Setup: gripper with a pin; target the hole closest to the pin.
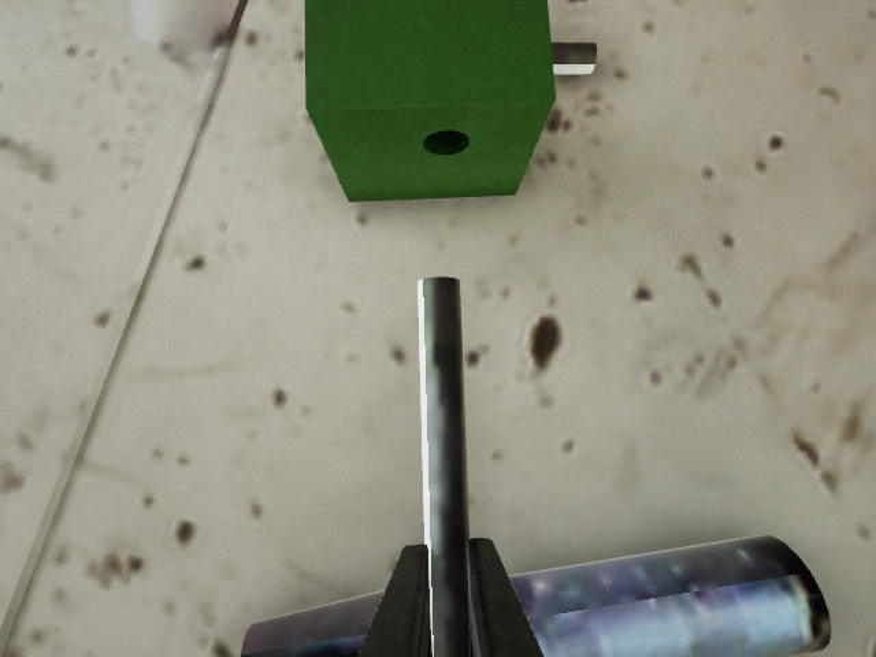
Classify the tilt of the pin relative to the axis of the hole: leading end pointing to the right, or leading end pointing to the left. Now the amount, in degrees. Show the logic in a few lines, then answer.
Leading end at [438, 281]
50 mm back along its center line: [446, 527]
If it were straight, that would be at [450, 527]
The difference has a component of 4.0 px to the left
At about 5.03 px/mm, that's 4.0 / 5.03 = 0.8 mm
Its rear end leans asin(0.8 / 50) = 1° that way, so its leading end points to the right
Answer: 1° right
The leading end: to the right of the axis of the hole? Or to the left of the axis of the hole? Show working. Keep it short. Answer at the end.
Leading end at [438, 281], hole at [446, 143]
Gap along the axis ≈ 38.1 mm
Pushed straight in, it lands at [430, 115]
Its miss has a component of 14.2 px to the left
Scale that way ≈ 4.23 px/mm
Offset = 14.2 / 4.23 = 3.4 mm
Answer: Left
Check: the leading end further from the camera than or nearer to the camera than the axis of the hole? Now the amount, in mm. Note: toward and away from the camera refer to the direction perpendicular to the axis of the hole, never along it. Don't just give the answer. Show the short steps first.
Leading end at [438, 281], hole at [446, 143]
Gap along the axis ≈ 38.1 mm
Pushed straight in, it lands at [430, 115]
Its miss has a component of 28.9 px nearer to the camera
Scale that way ≈ 2.32 px/mm
Offset = 28.9 / 2.32 = 12.5 mm
Answer: 12.5 mm nearer
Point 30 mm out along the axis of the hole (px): [452, 260]
